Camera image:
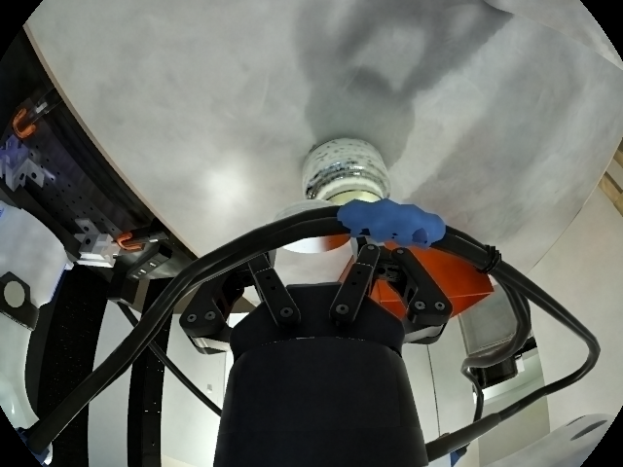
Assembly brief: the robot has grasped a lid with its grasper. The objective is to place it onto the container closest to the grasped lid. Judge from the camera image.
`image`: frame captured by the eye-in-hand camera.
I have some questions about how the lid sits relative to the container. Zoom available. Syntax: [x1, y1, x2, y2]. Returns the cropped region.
[250, 90, 520, 360]
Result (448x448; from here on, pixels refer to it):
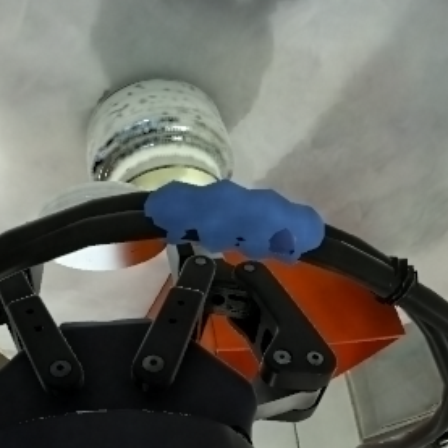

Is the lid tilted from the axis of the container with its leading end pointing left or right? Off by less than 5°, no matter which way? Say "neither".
neither

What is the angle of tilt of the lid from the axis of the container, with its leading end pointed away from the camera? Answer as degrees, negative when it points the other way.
-8

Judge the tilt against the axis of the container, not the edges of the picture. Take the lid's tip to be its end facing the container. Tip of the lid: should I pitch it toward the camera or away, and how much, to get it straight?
Away, 8°

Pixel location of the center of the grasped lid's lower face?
(102, 219)

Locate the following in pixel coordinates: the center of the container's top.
(169, 208)

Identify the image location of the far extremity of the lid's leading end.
(110, 249)

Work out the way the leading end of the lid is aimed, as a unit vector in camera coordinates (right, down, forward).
[-0.04, -0.87, 0.49]

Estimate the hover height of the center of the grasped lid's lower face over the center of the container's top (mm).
5 mm

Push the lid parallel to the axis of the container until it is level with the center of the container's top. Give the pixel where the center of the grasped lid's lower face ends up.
(102, 212)

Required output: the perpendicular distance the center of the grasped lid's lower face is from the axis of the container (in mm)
33 mm
